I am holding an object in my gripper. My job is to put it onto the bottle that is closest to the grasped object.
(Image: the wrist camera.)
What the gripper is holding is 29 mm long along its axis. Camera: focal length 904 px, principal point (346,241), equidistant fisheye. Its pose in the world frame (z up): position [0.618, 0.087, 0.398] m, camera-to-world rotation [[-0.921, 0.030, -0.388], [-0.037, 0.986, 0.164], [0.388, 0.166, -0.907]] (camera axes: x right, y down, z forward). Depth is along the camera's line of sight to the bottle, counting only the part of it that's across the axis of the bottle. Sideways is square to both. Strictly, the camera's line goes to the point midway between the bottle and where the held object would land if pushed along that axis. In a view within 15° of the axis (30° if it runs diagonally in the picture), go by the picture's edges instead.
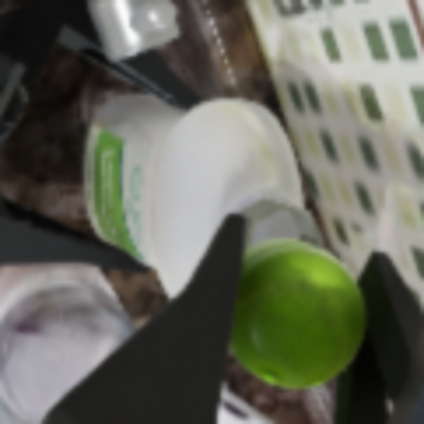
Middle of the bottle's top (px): (284,245)
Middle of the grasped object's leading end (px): (281,303)
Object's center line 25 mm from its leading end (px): (298,322)
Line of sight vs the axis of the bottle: 21°
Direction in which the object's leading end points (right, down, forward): [-0.19, -0.07, 0.98]
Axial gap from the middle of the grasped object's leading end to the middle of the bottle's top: 41.2 mm
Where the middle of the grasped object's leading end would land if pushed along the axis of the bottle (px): (227,264)
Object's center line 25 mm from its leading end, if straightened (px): (327,335)
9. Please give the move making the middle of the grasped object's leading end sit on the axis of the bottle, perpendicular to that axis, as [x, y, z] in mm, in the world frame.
[-14.6, -4.3, 0.0]
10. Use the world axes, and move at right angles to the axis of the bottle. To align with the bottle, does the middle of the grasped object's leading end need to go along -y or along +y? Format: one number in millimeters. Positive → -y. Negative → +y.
4.3
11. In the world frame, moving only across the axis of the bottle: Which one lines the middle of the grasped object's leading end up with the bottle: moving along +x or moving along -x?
-x
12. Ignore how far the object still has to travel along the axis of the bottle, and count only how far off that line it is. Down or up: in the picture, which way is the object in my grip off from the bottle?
down
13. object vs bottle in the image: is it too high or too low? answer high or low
low
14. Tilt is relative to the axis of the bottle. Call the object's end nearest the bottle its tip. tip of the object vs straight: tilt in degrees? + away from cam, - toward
+13°
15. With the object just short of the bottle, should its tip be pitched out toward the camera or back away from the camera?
Out toward the camera
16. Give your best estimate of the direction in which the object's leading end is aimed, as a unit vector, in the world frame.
[-0.21, 0.10, -0.97]
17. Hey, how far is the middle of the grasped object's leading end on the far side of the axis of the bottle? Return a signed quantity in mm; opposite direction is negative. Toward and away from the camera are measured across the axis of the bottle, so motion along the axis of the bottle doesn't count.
-10.2
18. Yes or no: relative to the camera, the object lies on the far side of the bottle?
No
